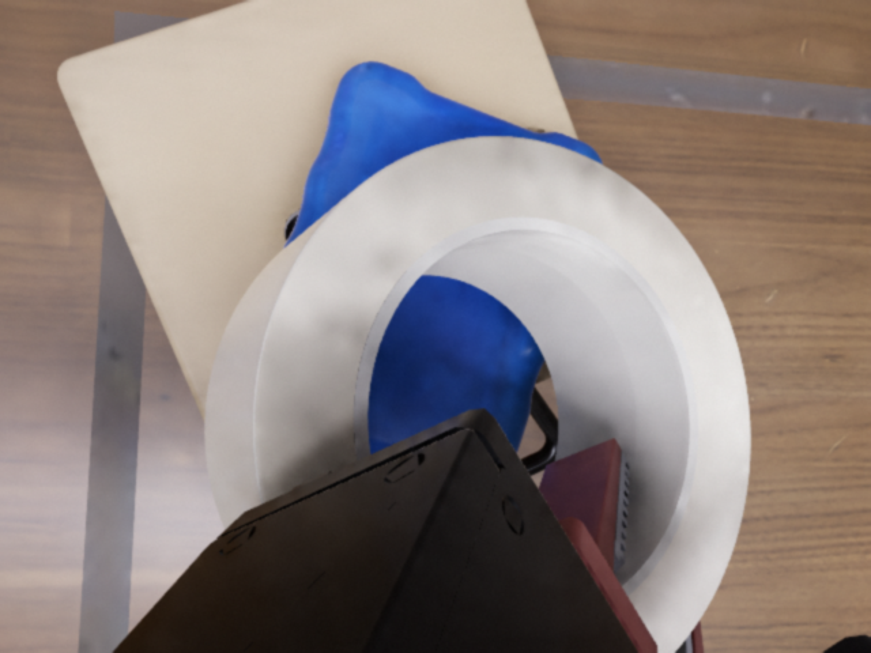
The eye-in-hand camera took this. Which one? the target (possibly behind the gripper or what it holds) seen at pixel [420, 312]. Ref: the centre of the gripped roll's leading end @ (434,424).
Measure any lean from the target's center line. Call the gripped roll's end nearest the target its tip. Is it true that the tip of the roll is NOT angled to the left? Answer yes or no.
no
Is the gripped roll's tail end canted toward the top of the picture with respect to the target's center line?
yes
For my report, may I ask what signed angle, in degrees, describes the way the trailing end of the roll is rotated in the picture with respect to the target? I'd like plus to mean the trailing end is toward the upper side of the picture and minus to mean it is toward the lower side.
+7.8°
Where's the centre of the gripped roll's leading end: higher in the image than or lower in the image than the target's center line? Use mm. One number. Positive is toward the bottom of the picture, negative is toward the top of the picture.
29
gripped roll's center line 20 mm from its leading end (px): (472,423)
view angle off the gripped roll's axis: 26.5°
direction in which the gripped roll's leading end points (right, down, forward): [-0.45, 0.13, 0.89]
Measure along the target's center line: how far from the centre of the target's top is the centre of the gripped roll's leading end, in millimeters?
Can't tell exactly from nearly end-on: probably 20 to 43 mm. A look from the side would settle it.
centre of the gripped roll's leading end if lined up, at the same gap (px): (436,311)
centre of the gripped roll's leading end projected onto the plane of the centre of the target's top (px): (418,412)
